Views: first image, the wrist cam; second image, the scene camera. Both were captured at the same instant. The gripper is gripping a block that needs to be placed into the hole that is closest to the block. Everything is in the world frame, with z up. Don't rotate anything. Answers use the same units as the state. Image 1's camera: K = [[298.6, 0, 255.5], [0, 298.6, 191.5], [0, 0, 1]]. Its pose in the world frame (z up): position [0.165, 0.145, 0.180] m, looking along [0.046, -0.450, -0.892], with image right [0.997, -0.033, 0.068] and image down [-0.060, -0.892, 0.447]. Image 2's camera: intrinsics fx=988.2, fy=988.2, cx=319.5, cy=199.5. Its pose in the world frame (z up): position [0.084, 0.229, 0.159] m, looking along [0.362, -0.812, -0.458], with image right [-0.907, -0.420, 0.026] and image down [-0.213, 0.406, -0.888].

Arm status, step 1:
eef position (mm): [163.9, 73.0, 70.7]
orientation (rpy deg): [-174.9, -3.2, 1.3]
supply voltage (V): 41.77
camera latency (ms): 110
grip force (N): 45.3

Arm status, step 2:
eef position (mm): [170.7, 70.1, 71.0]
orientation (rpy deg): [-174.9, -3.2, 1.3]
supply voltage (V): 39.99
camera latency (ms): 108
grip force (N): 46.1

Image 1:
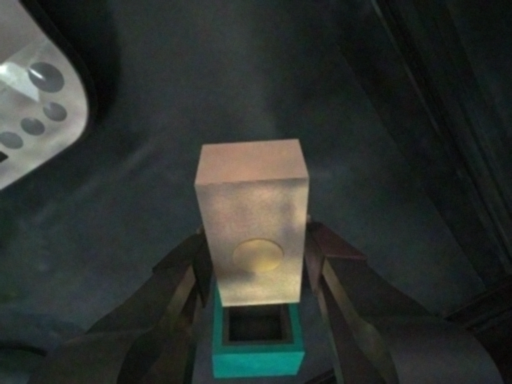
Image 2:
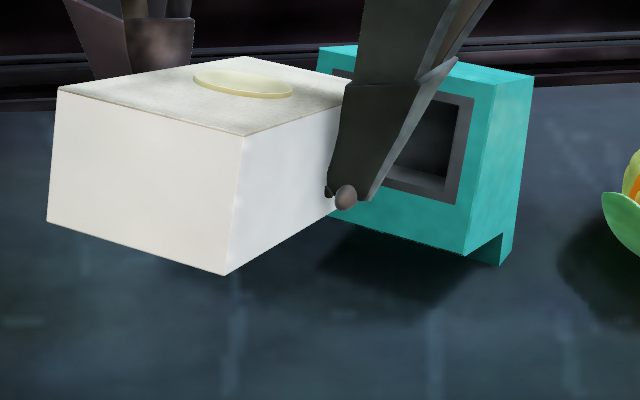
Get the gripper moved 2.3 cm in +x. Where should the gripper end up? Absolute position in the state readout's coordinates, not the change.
[193.7, 70.1, 71.0]
